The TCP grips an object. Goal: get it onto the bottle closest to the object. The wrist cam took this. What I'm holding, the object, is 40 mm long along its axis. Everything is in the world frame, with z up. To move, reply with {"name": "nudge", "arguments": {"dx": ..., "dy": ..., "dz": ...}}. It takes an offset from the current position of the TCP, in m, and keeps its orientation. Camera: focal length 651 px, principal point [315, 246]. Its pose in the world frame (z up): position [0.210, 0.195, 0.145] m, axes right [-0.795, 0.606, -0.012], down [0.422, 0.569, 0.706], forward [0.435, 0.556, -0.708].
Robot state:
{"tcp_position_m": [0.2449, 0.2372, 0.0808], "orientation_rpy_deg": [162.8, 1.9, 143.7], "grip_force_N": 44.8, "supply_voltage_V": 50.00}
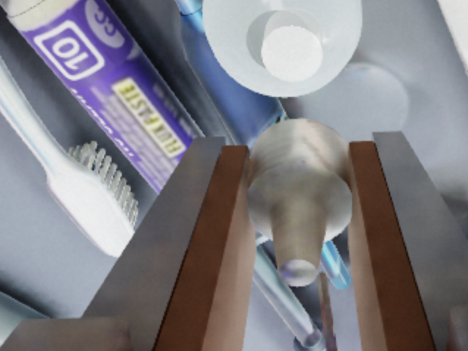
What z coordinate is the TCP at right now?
0.0808
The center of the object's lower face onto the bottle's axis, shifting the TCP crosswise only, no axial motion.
{"name": "nudge", "arguments": {"dx": 0.0014, "dy": -0.0016, "dz": 0.0000}}
